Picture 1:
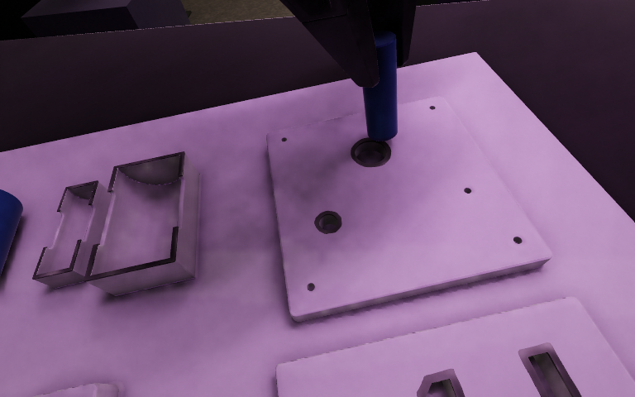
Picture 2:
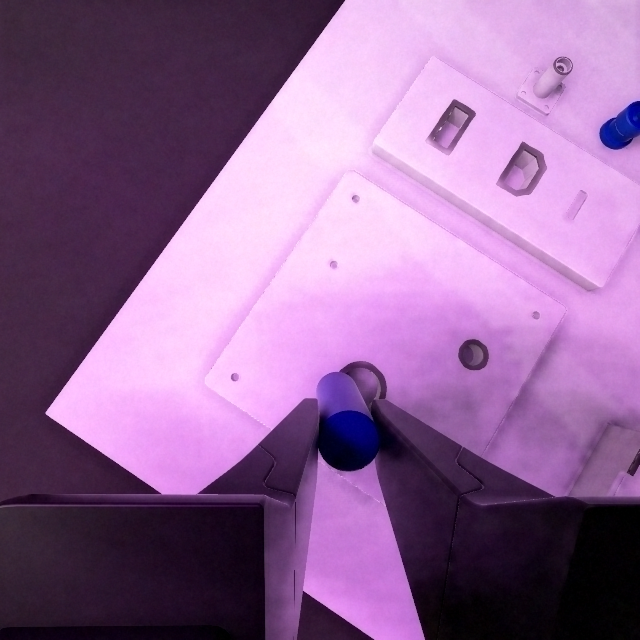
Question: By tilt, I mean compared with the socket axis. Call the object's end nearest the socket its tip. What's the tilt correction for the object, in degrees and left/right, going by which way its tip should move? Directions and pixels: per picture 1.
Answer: 7° left

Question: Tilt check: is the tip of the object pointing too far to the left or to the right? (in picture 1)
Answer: right

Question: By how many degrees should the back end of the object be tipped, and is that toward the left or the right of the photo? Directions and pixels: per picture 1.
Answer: 7°, toward the right.

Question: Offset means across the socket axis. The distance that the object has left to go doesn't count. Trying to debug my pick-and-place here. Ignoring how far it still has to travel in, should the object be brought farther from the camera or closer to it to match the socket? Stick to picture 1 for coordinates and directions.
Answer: Closer

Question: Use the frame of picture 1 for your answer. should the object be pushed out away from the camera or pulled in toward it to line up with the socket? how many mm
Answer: pulled in toward the camera, 8 mm

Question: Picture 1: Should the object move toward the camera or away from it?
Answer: toward

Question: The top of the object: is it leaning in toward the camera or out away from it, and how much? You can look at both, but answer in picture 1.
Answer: Out away from the camera, 6 degrees

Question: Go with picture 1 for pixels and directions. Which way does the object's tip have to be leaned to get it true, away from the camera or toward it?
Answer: Away

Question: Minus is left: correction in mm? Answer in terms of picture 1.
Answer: -6 mm

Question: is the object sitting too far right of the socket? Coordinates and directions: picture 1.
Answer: yes
